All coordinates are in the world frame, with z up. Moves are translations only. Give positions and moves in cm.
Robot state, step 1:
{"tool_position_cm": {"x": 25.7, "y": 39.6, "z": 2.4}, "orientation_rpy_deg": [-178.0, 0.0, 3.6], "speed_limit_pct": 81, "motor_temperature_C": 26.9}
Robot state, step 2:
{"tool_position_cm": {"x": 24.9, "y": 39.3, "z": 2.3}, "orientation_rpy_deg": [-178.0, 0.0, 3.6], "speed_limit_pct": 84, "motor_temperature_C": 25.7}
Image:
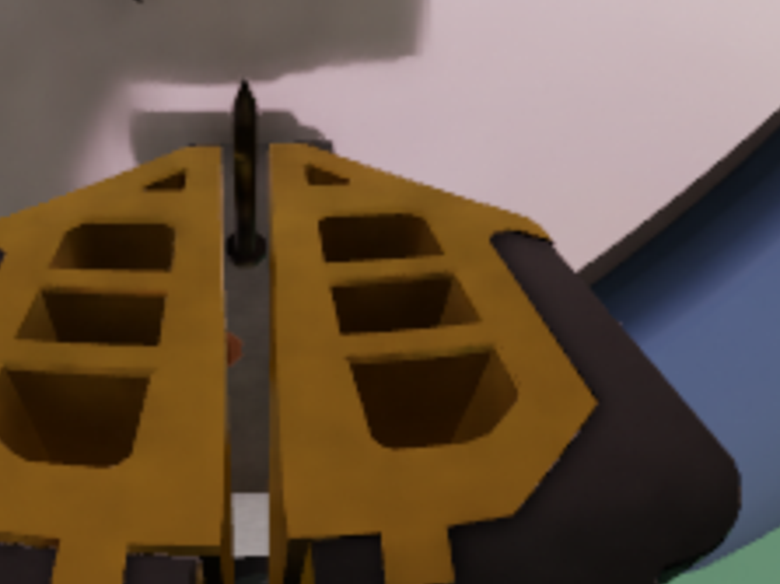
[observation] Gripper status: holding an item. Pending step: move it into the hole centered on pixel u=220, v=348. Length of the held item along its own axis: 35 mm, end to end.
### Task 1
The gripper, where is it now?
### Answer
{"x": 24.9, "y": 39.3, "z": 2.3}
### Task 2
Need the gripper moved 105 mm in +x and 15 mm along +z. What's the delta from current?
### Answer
{"x": 10.5, "y": 0.0, "z": 1.5}
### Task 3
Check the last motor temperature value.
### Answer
25.7 C
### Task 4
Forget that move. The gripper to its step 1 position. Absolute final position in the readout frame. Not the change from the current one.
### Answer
{"x": 25.7, "y": 39.6, "z": 2.4}
